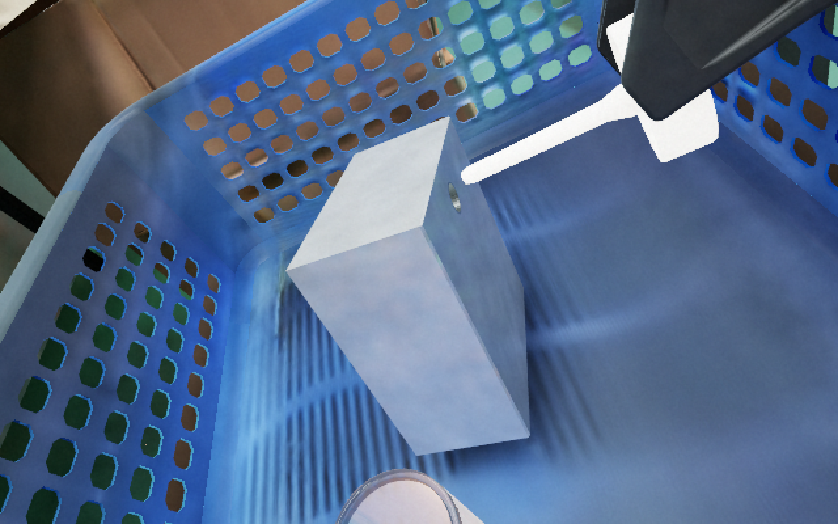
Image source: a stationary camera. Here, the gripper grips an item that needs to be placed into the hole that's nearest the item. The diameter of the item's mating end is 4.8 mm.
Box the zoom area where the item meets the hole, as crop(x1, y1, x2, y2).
crop(390, 110, 560, 280)
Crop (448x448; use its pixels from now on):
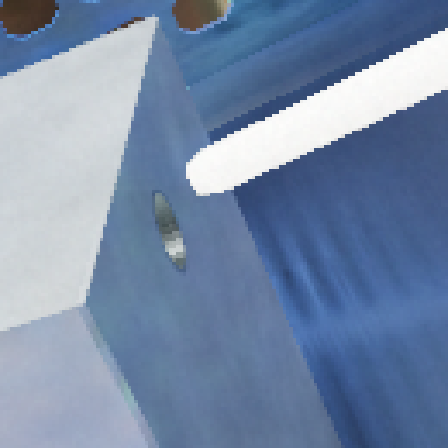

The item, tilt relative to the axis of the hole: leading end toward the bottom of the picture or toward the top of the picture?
Down

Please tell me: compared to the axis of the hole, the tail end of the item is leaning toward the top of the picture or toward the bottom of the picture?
Up

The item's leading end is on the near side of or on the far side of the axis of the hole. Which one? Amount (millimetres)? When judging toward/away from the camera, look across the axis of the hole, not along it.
Near side, 3.8 mm

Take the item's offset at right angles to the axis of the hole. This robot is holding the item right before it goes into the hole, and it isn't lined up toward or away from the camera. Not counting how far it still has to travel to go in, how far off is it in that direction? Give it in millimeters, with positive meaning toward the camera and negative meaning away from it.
+3.8 mm

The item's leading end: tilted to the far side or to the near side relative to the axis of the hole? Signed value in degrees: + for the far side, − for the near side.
3

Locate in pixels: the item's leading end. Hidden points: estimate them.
[194, 179]

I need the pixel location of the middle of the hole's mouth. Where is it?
[169, 230]

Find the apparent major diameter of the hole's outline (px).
78 px

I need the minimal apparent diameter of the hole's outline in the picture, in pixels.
19 px

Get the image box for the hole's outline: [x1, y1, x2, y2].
[154, 193, 184, 267]

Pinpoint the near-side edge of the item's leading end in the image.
[188, 181]

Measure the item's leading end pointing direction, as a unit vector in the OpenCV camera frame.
[-0.84, 0.36, 0.40]

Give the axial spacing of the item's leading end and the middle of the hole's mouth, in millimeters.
5.1 mm

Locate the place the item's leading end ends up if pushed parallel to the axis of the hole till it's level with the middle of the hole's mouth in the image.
[148, 196]

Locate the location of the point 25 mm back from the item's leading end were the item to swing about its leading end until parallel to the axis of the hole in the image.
[437, 92]
